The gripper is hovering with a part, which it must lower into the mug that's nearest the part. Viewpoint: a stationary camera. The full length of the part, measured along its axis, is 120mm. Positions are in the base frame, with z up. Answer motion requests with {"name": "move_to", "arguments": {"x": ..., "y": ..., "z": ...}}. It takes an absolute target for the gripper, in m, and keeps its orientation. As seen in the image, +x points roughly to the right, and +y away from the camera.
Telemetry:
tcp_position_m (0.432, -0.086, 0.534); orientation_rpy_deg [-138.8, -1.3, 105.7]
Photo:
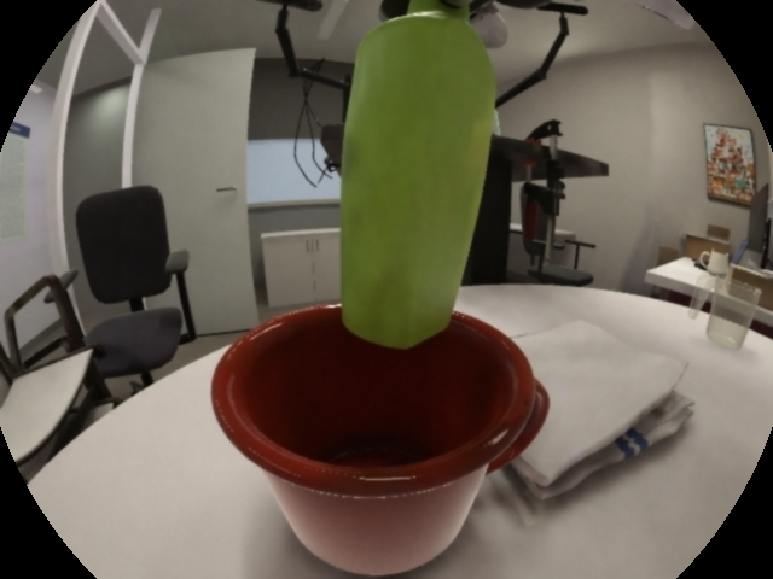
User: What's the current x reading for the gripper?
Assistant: 0.432 m

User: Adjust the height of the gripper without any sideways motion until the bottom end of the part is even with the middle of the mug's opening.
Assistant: {"name": "move_to", "arguments": {"x": 0.432, "y": -0.086, "z": 0.528}}

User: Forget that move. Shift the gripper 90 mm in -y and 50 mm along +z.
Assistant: {"name": "move_to", "arguments": {"x": 0.432, "y": -0.176, "z": 0.584}}
